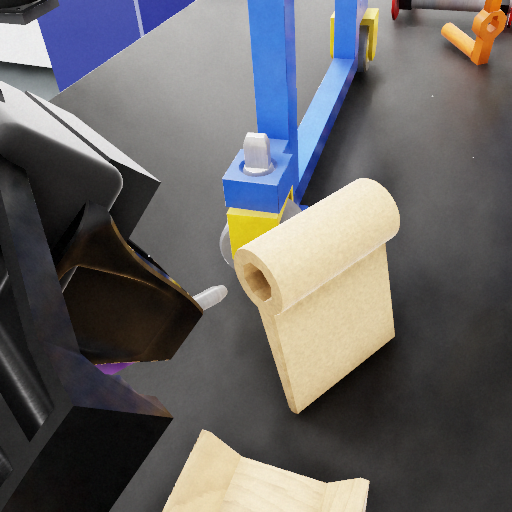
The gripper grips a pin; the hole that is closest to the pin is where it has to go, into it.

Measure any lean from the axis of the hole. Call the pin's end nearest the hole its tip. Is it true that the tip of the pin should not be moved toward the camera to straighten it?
No
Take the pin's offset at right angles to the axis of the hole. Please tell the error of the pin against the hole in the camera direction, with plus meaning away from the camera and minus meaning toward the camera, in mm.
+7.1 mm
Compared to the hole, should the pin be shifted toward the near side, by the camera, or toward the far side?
Toward the near side, 7.1 mm.
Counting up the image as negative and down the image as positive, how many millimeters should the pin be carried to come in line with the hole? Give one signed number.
+3.9 mm
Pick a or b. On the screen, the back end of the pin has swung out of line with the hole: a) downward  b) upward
b
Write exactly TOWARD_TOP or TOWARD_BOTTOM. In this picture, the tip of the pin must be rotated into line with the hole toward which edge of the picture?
TOWARD_TOP
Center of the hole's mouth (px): x=257, y=282
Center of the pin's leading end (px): x=225, y=289
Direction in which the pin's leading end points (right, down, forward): [0.78, -0.40, 0.48]
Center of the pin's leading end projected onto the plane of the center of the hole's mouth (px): x=244, y=277
